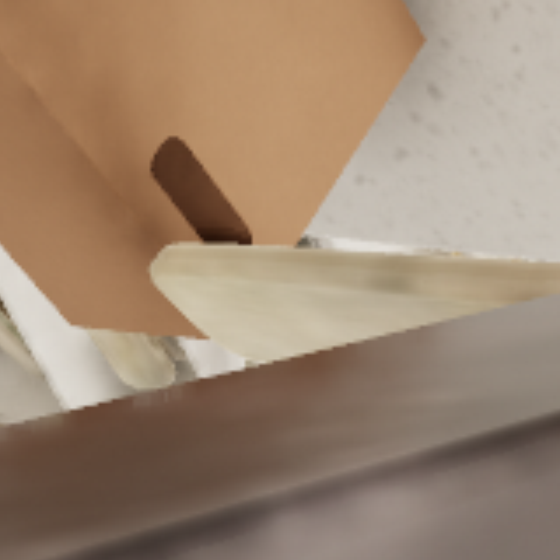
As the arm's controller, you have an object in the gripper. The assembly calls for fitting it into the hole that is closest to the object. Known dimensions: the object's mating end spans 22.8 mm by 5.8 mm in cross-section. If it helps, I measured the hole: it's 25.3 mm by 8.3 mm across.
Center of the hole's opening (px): (203, 204)
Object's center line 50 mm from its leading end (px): (377, 319)
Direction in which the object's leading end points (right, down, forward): [-0.58, -0.04, 0.81]
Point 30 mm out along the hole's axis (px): (351, 209)
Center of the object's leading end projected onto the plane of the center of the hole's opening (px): (160, 297)
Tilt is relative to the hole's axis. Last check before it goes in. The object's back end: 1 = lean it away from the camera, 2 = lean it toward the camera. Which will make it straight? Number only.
1
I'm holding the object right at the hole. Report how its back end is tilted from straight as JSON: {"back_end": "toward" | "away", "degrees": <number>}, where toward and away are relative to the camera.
{"back_end": "toward", "degrees": 16}
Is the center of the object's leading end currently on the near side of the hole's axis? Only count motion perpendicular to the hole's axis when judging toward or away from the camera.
Yes
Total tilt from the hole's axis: 16°
